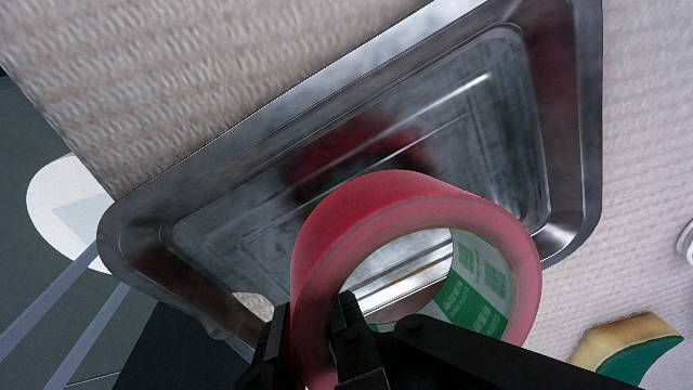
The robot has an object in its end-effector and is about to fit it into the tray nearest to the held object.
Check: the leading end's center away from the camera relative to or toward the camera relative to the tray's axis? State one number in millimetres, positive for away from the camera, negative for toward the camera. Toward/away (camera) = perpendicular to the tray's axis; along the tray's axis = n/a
+1.6
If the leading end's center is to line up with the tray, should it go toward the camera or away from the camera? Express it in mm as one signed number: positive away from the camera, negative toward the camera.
-1.6
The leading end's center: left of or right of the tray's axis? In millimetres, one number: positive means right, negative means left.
-1.3
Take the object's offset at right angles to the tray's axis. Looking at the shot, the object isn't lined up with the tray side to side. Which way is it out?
Left
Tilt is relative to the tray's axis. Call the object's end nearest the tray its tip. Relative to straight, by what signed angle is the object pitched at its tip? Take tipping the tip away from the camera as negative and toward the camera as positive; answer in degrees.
-13.1°
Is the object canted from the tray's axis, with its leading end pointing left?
yes
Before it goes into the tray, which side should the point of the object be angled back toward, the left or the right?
It should be angled back toward the right.
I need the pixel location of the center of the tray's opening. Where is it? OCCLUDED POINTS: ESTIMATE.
(381, 241)
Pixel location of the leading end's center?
(387, 263)
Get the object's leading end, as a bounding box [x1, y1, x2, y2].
[290, 169, 473, 342]
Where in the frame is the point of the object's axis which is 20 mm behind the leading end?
(402, 285)
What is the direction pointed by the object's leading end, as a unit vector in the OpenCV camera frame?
[-0.19, -0.26, 0.95]
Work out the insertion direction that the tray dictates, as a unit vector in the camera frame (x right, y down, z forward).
[-0.14, -0.51, 0.85]
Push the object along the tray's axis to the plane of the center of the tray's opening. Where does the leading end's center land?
(380, 244)
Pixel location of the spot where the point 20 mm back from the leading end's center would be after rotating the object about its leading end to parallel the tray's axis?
(399, 294)
